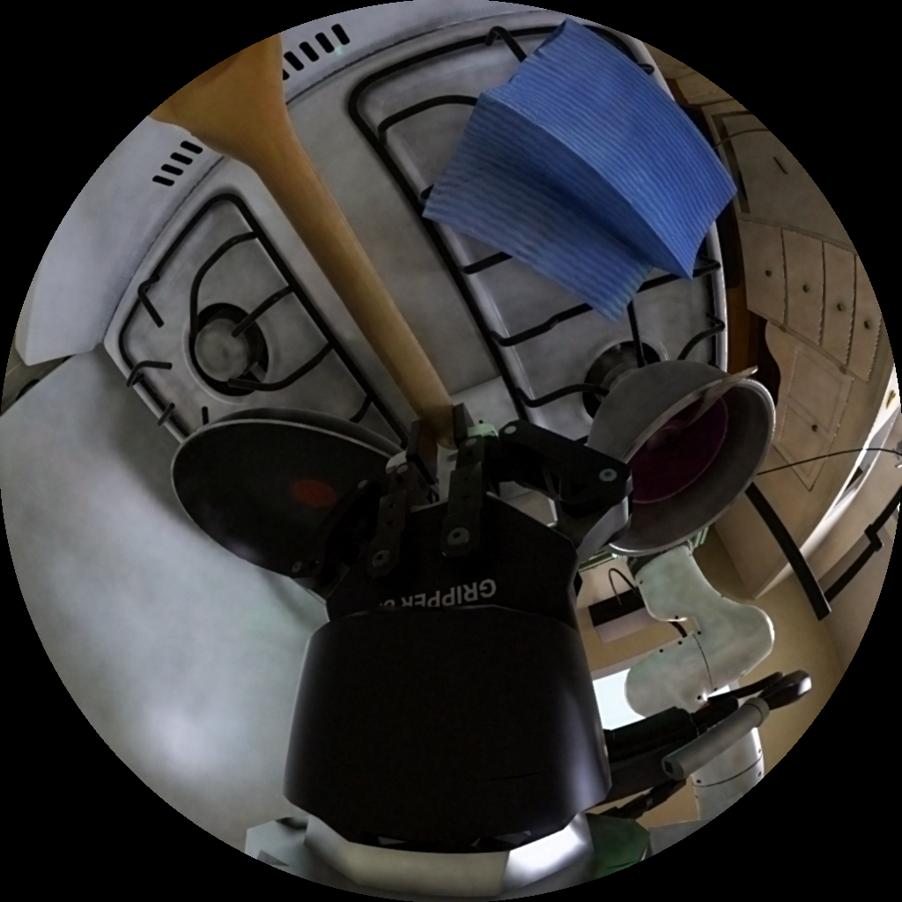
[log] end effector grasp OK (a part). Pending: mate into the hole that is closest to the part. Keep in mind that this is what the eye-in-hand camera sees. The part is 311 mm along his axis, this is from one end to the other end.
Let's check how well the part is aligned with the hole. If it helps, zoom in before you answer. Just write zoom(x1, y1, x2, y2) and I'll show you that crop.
zoom(380, 370, 540, 530)
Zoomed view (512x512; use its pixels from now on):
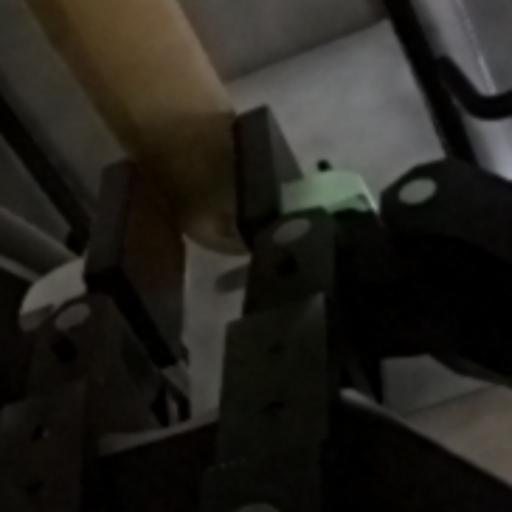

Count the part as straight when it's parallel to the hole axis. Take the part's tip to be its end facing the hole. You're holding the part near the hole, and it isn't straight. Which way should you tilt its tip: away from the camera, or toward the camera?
toward

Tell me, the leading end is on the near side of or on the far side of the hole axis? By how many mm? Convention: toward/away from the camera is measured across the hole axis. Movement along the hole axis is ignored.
1.8 mm to the near side
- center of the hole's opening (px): (263, 269)
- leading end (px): (247, 243)
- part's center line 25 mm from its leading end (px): (194, 160)
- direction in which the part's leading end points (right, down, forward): [0.38, 0.57, 0.73]
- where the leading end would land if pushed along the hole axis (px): (264, 275)
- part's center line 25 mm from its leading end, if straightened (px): (193, 144)
